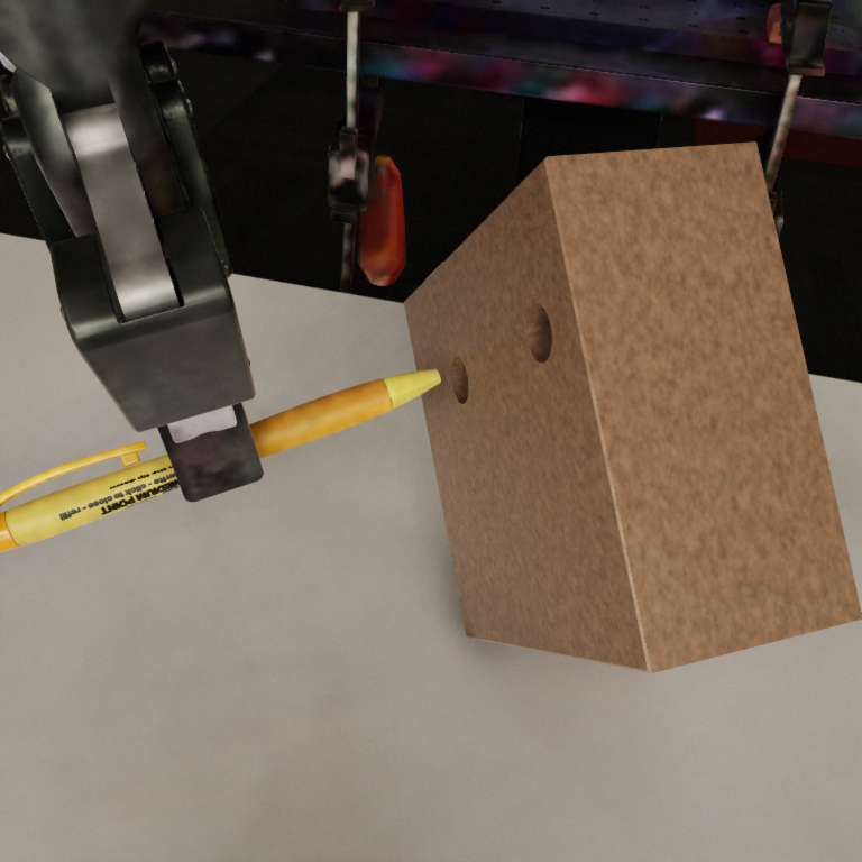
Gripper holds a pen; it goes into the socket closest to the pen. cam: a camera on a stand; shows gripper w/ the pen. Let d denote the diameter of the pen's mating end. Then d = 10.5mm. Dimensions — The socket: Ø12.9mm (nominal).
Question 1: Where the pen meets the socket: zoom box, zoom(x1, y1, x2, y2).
zoom(340, 280, 540, 480)
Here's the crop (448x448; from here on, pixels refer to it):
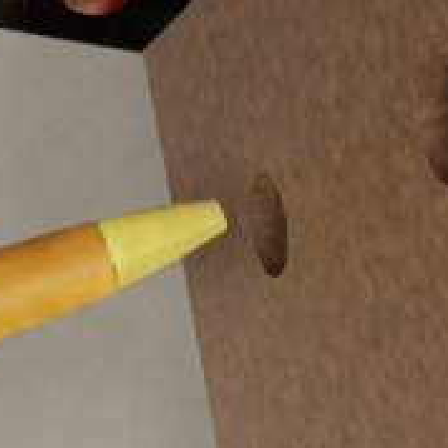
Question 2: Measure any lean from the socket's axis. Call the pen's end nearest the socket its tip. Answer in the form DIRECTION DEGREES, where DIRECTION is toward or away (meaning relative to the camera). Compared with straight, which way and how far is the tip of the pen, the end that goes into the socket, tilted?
toward 8
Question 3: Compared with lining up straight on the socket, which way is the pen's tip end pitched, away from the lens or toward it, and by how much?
Toward the lens, 8°
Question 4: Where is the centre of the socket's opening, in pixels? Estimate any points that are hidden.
x=268, y=224
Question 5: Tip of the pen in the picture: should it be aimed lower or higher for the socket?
lower
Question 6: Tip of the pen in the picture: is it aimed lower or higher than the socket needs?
higher
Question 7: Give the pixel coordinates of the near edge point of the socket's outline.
x=286, y=222
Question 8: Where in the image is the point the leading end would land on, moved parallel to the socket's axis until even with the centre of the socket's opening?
x=238, y=211
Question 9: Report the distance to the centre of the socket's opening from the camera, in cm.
26.4 cm
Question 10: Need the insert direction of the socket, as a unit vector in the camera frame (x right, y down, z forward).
[0.94, -0.15, 0.31]
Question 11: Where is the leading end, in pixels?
x=220, y=213
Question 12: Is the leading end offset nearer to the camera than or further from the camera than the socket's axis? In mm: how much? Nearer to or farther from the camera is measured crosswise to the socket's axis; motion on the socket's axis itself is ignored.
10.2 mm further
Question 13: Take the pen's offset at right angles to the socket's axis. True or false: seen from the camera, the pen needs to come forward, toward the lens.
True
